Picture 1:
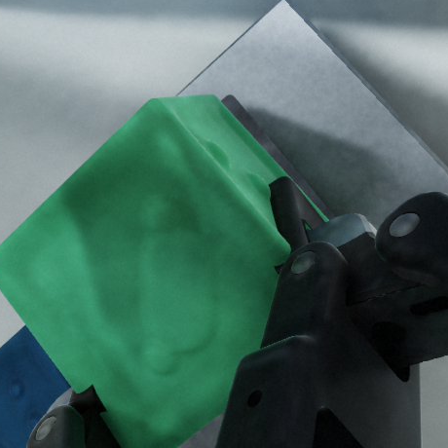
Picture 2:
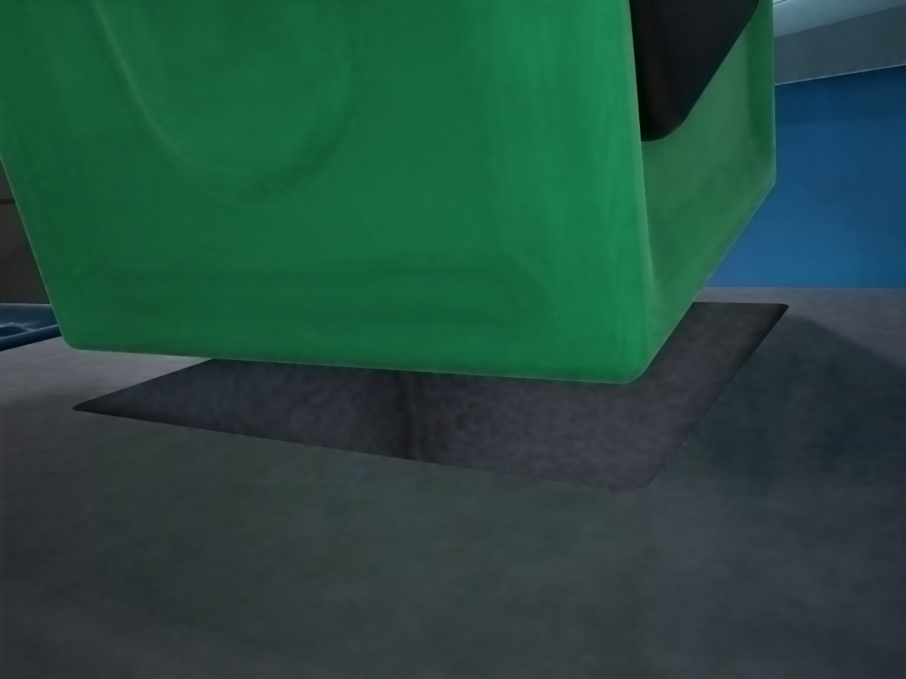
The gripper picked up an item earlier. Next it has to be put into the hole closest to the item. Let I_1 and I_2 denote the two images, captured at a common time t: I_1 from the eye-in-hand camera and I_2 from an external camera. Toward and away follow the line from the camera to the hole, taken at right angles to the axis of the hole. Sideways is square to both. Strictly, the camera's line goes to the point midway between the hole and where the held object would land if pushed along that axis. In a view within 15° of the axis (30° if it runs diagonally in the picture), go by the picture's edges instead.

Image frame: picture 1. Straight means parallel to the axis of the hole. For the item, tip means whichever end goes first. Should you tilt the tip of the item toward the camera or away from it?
toward

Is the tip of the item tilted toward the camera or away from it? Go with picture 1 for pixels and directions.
away

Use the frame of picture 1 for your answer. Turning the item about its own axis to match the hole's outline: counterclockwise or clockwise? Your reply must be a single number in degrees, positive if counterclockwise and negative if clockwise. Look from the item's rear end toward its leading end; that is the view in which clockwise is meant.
-1

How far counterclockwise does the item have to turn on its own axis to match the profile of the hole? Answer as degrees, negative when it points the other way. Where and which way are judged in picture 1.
-1

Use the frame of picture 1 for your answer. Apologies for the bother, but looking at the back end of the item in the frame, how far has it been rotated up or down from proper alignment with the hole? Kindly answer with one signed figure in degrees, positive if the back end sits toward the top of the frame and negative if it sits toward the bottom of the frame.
-8°

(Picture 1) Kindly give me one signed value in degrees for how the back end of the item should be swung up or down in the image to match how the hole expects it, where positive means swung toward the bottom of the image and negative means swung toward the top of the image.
-8°

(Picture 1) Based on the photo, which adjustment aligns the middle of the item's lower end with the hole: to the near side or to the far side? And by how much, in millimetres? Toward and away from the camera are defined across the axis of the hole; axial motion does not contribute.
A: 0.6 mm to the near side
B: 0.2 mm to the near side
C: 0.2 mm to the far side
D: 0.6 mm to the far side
A

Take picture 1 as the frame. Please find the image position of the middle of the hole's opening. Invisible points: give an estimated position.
[219, 225]

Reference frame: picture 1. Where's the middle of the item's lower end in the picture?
[207, 229]

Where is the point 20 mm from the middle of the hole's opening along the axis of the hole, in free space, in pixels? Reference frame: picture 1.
[196, 233]

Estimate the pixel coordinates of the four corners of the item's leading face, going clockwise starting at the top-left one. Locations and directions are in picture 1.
[80, 216], [213, 90], [352, 244], [201, 367]

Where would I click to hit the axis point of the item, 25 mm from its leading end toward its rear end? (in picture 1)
[183, 252]

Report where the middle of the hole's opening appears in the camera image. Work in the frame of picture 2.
[464, 350]

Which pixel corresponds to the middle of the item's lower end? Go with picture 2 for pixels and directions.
[454, 264]

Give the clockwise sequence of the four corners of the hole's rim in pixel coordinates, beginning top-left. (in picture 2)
[63, 408], [397, 296], [792, 303], [642, 494]

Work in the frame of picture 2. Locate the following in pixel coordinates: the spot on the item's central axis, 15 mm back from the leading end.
[429, 114]

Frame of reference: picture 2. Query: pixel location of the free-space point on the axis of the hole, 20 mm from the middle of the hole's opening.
[447, 154]

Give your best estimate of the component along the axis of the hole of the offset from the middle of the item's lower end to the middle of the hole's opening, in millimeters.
9.0 mm

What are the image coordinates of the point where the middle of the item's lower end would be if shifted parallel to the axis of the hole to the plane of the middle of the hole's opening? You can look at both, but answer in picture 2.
[462, 349]

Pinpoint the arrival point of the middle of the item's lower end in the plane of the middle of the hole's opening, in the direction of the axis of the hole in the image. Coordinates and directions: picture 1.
[217, 225]
